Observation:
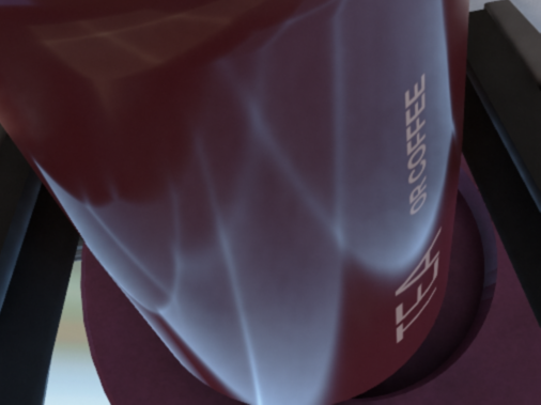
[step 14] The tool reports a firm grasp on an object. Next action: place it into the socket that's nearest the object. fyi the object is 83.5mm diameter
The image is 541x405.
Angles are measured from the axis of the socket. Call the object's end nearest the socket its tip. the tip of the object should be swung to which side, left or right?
left
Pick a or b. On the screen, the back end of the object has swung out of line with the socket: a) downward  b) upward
b
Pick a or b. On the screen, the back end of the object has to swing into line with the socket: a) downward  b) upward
a
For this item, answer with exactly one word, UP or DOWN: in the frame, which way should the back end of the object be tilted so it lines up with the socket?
DOWN
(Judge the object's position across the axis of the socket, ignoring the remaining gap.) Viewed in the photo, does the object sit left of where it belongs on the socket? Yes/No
Yes
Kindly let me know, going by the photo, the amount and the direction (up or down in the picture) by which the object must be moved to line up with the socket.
Up, 3.5 mm
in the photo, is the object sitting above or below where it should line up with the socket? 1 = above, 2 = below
2
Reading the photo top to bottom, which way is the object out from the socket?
Toward the bottom
